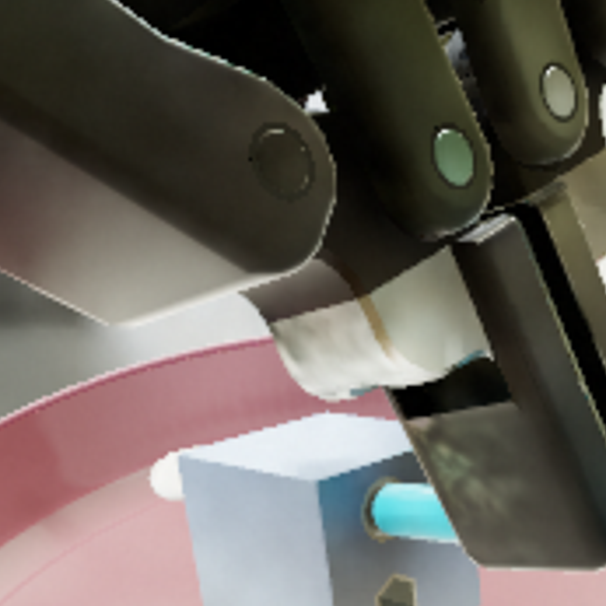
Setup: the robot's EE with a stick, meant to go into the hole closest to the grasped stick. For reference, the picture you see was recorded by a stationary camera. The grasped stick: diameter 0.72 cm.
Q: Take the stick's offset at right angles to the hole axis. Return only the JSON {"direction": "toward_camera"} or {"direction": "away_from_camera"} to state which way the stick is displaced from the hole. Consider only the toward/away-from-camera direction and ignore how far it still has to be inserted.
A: {"direction": "toward_camera"}

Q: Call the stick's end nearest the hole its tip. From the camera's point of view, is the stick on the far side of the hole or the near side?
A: The near side

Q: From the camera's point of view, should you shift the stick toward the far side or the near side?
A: The far side
